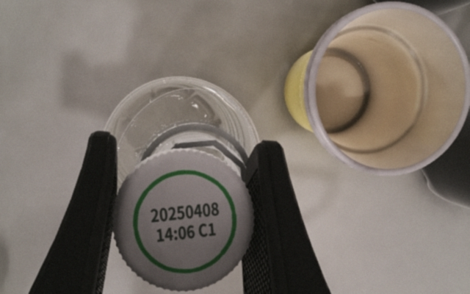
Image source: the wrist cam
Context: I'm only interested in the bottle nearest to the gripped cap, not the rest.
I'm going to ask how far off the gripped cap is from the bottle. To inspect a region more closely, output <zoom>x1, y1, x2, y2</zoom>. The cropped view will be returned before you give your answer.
<zoom>80, 54, 320, 294</zoom>
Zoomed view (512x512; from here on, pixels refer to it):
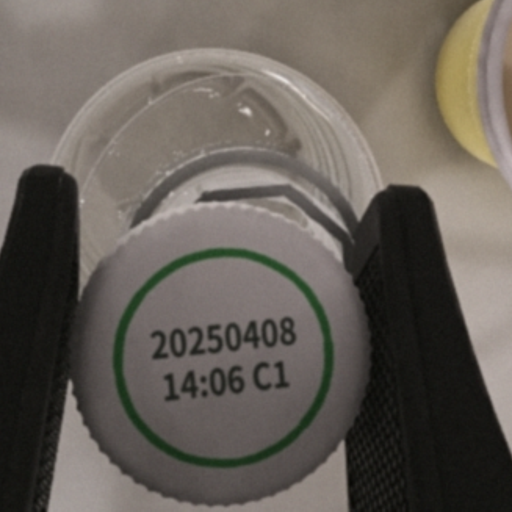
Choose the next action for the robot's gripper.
Tilt the gripped cap's back end 5° toward the bottom of the picture, pivoting on its leading end. Shift the gripped cap 5.0 mm right and 5.0 mm toward the top of the picture. Then slide it straight on.
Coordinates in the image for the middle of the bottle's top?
[256, 290]
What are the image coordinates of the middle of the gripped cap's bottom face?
[214, 339]
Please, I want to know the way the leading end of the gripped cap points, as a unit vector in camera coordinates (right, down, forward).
[-0.17, -0.01, 0.99]
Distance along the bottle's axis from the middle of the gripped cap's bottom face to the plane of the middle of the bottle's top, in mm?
Hard to tell from nearly end-on: about 0 to 8 mm. A side view would help.
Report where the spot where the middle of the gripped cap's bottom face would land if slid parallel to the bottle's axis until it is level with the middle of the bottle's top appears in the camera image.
[213, 334]
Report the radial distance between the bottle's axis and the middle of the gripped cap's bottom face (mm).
7.1
